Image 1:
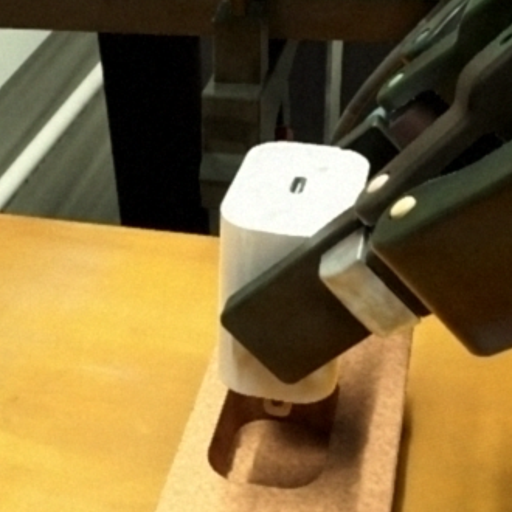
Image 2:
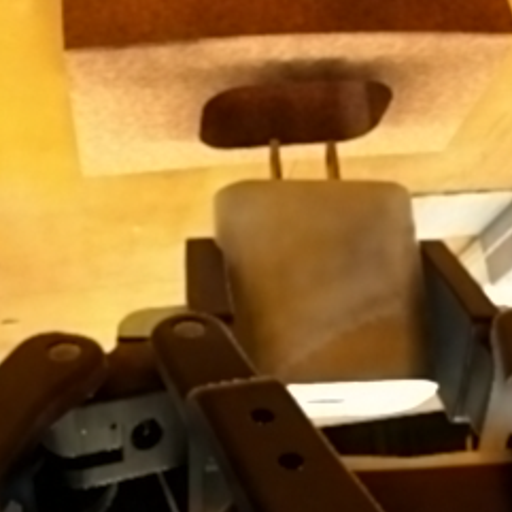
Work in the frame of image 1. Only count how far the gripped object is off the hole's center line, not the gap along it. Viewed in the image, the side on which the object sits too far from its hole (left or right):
Right
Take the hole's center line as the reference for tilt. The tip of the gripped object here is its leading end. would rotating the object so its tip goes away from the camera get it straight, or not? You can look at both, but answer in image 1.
yes
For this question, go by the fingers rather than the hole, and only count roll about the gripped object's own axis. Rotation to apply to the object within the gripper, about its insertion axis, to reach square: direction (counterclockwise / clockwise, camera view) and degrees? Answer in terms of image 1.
counterclockwise, 2°
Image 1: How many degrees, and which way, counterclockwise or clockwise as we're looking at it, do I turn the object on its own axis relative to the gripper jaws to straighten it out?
2 degrees counterclockwise
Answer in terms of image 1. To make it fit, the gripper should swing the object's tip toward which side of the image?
Right
